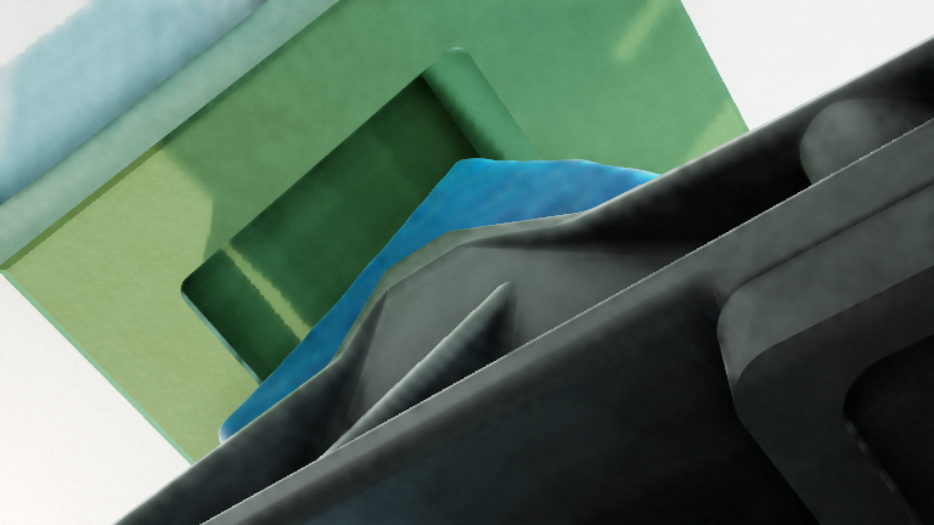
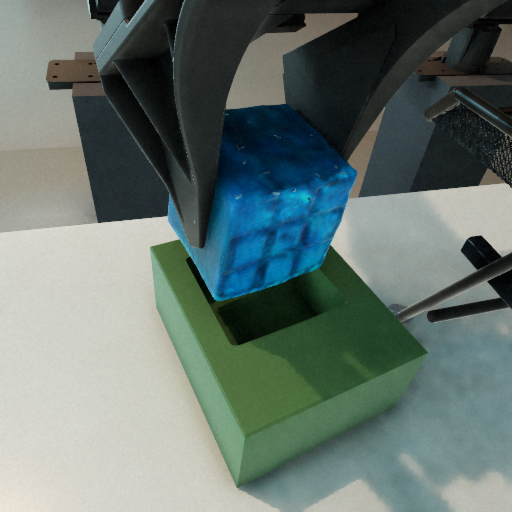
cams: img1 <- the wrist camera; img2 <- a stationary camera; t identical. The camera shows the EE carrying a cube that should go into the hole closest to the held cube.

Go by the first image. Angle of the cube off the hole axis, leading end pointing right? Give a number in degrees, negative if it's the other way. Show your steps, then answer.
Leading end at (460, 411)
10 mm back along its center line: (491, 426)
If it were straight, that would be at (487, 433)
The difference has a component of 3.8 px right
At about 6.0 px/mm, that's 3.8 / 6.0 = 0.6 mm
Its back end leans asin(0.6 / 10) = 3° that way, so its leading end points left
So: -3

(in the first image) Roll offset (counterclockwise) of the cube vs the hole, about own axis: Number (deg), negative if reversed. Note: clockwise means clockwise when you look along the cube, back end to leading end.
+3

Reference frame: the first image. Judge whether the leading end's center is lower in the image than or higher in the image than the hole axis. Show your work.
Leading end at (460, 411), hole at (431, 302)
Gap along the axis ≈ 20.4 mm
Pushed straight in, it lands at (413, 373)
Its miss has a component of 68.6 px toward the bottom of the picture
Scale that way ≈ 5.38 px/mm
Offset = 68.6 / 5.38 = 12.8 mm
So: Lower

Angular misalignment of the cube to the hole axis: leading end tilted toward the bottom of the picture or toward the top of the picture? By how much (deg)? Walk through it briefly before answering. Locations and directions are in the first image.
Leading end at (460, 411)
10 mm back along its center line: (491, 426)
If it were straight, that would be at (487, 433)
The difference has a component of 6.6 px toward the top of the picture
At about 6.15 px/mm, that's 6.6 / 6.15 = 1.1 mm
Its back end leans asin(1.1 / 10) = 6° that way, so its leading end points toward the bottom of the picture
So: 6 degrees down
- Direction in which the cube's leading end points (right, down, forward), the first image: [-0.47, -0.09, 0.88]
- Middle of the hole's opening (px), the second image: (264, 280)
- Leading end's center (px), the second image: (244, 243)
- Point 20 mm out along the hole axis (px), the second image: (268, 253)
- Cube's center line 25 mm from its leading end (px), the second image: (253, 207)
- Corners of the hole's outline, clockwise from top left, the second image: (183, 258), (287, 229), (349, 303), (232, 347)
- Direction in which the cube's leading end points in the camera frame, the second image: [-0.18, 0.66, 0.73]
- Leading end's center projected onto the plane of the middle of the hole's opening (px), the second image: (241, 272)
